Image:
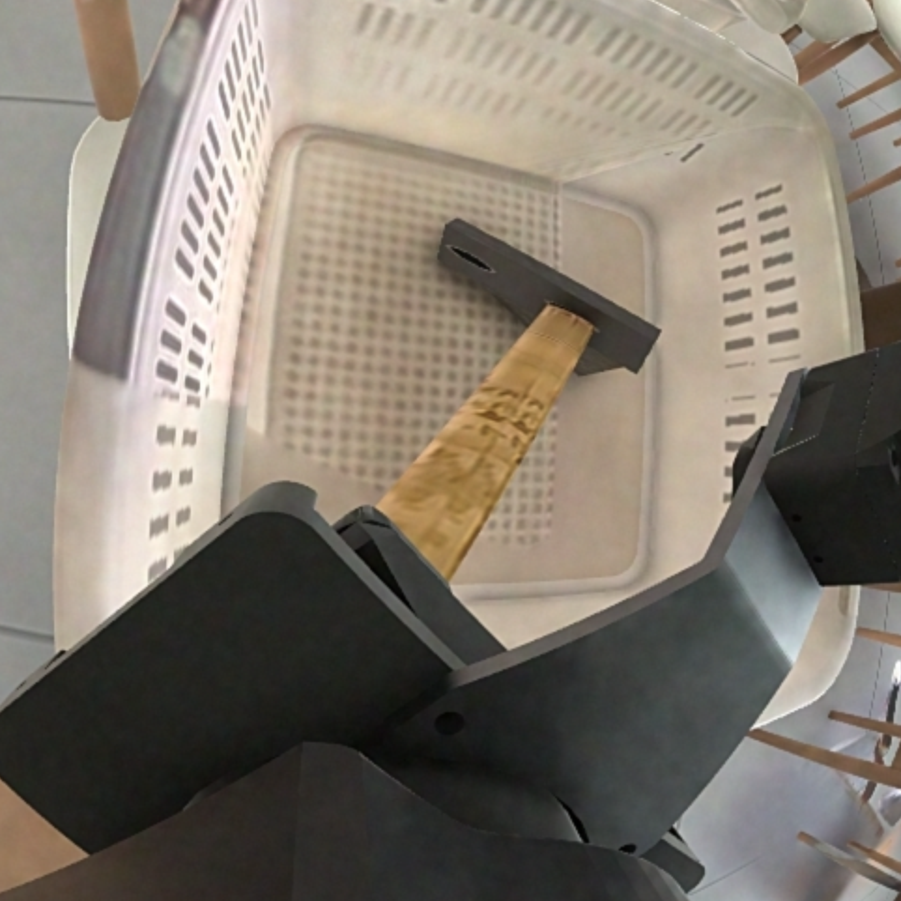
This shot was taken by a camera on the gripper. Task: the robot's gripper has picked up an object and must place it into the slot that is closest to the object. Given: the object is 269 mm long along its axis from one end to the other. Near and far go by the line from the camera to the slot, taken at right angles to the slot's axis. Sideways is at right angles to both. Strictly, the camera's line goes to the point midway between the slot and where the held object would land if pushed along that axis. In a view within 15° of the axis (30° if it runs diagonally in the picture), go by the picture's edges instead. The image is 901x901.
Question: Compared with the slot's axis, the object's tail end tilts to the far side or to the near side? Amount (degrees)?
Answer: near side, 11 degrees

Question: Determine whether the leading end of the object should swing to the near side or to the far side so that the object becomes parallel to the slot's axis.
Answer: near side

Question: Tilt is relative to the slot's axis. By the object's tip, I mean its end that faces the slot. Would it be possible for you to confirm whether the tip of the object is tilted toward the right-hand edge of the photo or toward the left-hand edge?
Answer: It is tilted toward the left-hand edge.

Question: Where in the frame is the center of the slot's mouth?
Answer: [571, 315]

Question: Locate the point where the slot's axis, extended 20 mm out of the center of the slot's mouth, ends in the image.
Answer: [559, 329]

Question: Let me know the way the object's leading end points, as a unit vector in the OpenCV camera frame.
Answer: [0.39, -0.36, 0.85]

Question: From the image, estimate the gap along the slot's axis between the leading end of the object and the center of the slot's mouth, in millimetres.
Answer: 5.0 mm

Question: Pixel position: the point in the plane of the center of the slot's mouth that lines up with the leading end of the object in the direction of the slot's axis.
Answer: [575, 312]

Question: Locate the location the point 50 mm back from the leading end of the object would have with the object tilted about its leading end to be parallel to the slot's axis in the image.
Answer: [537, 352]
